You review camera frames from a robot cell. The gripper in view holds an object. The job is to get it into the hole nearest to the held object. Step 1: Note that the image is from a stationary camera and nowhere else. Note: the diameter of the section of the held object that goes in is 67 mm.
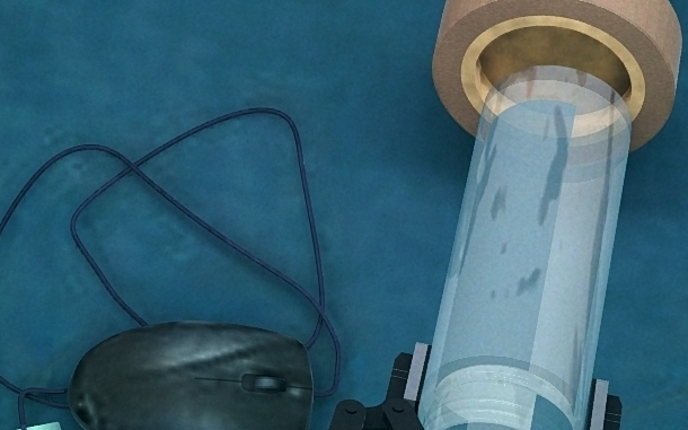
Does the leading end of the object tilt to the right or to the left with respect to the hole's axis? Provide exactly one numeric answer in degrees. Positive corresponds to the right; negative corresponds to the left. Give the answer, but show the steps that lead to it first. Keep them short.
Leading end at (557, 116)
50 mm back along its center line: (541, 200)
If it were straight, that would be at (542, 198)
The difference has a component of 0.5 px to the left
At about 2.32 px/mm, that's 0.5 / 2.32 = 0.2 mm
Its rear end leans asin(0.2 / 50) = 0° that way
=> 0
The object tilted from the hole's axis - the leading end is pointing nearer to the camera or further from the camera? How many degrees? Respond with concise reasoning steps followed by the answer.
If it were straight, the object would be seen about 47° from end-on
It's seen about 48° from end-on
Its rear end leans 48 - 47 = 1° further from the camera, so its leading end points nearer to the camera
=> 1° nearer
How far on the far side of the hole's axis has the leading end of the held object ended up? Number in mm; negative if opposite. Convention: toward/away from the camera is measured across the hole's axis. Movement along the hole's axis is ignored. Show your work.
Leading end at (557, 116), hole at (552, 82)
Gap along the axis ≈ 3.6 mm
Pushed straight in, it lands at (558, 110)
Its miss has a component of 26.0 px further from the camera
Scale that way ≈ 1.56 px/mm
Offset = 26.0 / 1.56 = 16.7 mm
=> +16.7
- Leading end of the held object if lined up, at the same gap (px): (551, 88)
